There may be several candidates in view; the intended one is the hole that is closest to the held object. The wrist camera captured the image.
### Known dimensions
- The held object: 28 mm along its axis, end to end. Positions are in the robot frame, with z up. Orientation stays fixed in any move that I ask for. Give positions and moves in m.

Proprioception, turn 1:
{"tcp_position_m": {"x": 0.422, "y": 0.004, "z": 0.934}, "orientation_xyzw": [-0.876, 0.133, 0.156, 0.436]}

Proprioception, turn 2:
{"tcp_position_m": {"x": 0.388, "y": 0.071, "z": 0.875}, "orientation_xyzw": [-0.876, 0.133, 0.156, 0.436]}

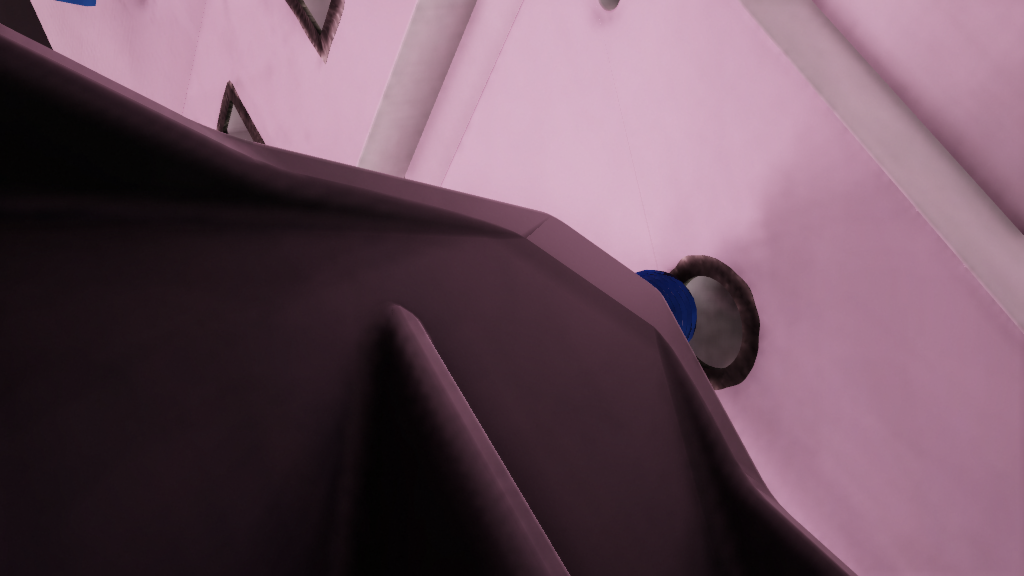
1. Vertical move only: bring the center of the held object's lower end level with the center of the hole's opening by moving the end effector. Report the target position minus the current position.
{"x": 0.000, "y": 0.000, "z": -0.004}
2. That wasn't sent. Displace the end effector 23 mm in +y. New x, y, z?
{"x": 0.388, "y": 0.094, "z": 0.875}
